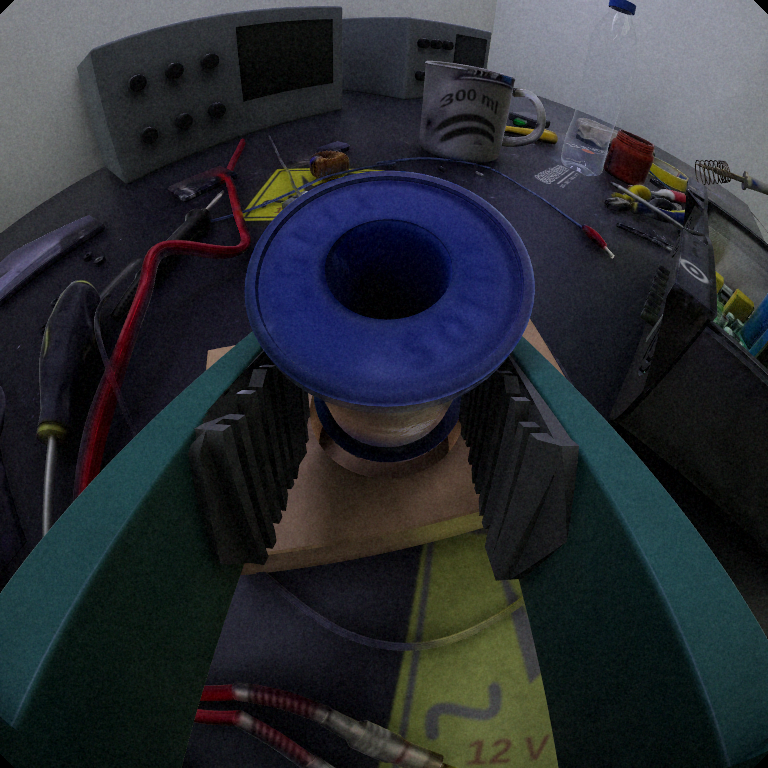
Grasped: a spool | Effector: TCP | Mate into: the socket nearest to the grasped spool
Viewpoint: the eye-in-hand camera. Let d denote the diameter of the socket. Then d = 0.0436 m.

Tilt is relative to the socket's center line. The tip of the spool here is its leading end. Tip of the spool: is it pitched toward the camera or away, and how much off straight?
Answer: Away, 15°

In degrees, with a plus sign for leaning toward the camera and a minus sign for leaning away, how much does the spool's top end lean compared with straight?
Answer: +15°

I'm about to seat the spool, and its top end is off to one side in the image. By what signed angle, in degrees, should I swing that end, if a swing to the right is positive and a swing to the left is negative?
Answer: 2°

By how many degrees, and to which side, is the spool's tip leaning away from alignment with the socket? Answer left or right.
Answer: 2 degrees, right
